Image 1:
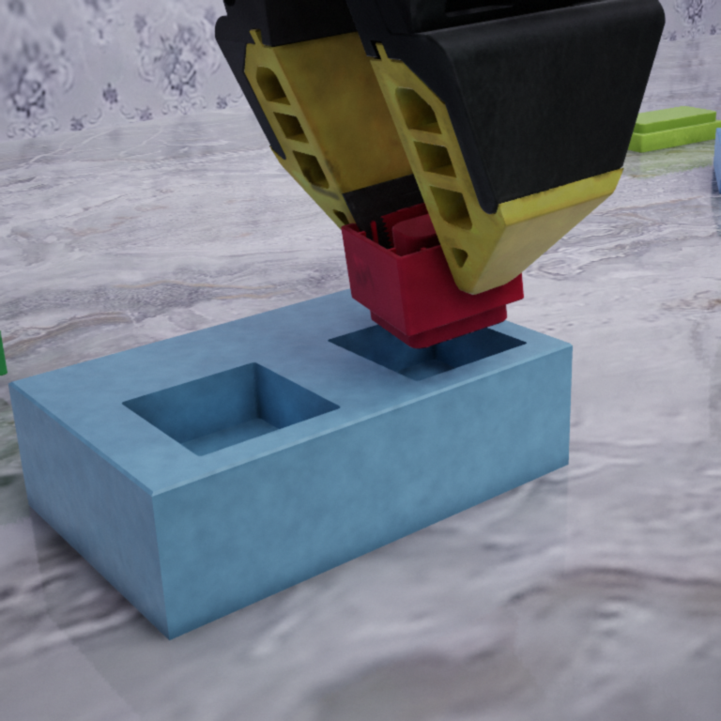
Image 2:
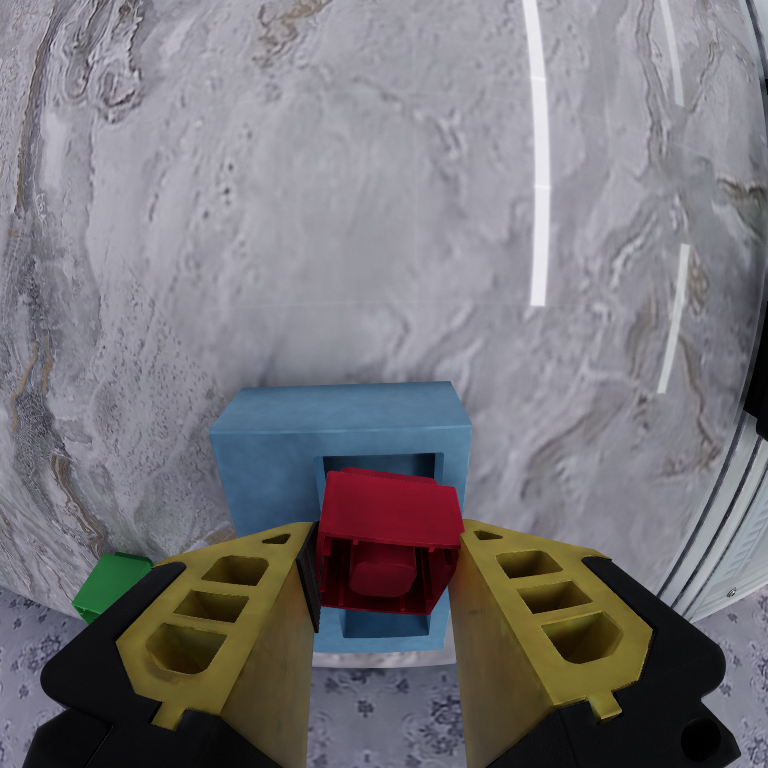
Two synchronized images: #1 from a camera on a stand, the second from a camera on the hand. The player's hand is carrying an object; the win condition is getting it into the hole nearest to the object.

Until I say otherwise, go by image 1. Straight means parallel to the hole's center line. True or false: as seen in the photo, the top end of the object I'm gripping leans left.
True
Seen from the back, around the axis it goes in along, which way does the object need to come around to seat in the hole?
Counterclockwise
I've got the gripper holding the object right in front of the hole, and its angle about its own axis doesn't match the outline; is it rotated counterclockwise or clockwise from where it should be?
It's rotated 12° clockwise from where it should be.
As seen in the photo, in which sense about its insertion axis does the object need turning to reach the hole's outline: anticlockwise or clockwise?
anticlockwise
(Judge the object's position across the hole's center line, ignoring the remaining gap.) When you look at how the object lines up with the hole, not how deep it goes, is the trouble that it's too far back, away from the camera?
Yes
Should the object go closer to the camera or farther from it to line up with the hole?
Closer
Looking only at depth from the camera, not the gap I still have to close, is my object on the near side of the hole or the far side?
It's on the far side.
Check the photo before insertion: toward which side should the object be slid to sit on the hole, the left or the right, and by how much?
The left, 3.1 mm
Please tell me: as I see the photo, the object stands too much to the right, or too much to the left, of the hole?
Too much to the right
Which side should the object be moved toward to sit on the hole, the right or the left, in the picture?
left
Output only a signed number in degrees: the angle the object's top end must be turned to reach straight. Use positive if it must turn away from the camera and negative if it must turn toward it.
4
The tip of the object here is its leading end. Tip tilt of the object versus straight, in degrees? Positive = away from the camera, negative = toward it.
+4°
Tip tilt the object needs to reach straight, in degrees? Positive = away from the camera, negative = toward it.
-4°
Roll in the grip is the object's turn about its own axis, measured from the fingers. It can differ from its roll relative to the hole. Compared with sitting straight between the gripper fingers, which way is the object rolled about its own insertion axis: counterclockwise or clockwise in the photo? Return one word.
clockwise
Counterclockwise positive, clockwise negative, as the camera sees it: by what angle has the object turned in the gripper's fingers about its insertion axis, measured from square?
-11°
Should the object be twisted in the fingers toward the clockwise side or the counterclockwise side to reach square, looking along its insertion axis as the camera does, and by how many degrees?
the counterclockwise side, 11 degrees
